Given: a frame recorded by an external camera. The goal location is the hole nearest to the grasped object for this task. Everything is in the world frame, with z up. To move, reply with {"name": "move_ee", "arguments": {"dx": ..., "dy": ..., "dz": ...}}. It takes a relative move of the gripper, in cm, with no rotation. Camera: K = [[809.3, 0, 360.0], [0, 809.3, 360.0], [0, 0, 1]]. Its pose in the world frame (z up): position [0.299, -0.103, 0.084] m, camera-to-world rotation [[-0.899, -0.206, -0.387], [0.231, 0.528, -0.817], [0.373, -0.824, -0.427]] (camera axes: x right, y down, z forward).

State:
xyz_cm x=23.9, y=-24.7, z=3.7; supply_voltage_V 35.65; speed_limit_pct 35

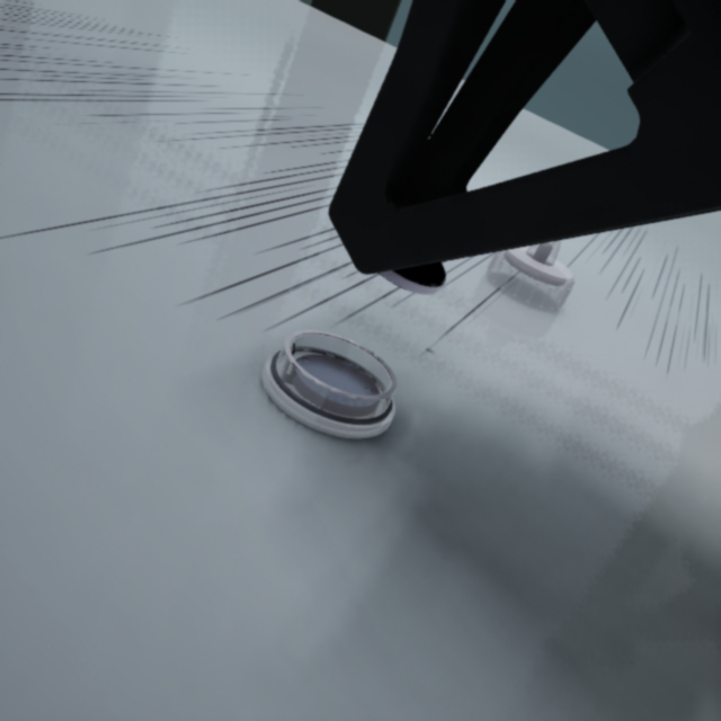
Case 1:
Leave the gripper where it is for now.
{"name": "move_ee", "arguments": {"dx": 0.0, "dy": 0.0, "dz": 0.0}}

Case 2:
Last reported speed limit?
35%
